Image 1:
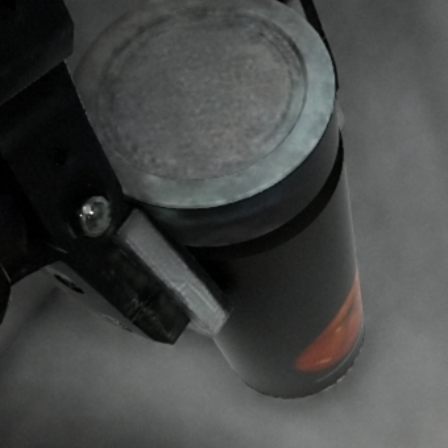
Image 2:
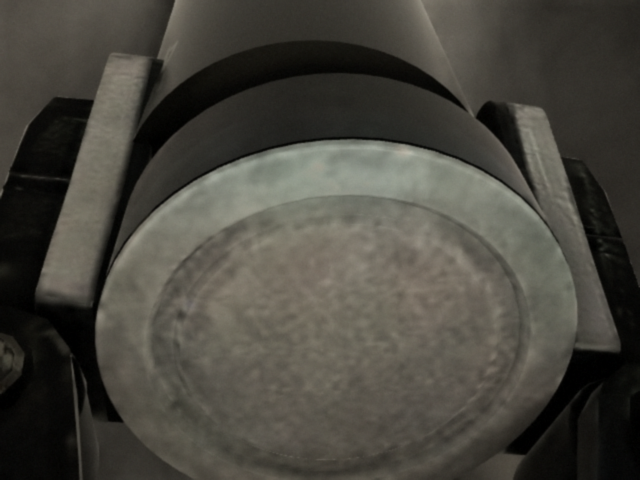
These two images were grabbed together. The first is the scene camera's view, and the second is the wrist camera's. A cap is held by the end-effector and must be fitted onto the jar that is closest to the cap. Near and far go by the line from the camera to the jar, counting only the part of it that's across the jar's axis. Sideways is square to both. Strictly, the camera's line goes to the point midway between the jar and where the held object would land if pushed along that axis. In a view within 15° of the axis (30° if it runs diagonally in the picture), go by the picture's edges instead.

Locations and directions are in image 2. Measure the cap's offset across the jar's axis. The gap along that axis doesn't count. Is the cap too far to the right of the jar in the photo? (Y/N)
Y

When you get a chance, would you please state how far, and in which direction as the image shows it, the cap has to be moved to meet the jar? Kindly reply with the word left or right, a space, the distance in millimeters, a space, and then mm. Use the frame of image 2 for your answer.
left 1.7 mm

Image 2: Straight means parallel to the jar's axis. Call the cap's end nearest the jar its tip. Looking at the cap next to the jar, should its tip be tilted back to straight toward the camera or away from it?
Its tip should be tilted back toward the camera.

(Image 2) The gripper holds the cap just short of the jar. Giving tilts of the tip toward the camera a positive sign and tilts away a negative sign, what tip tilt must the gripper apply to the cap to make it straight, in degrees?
+2°
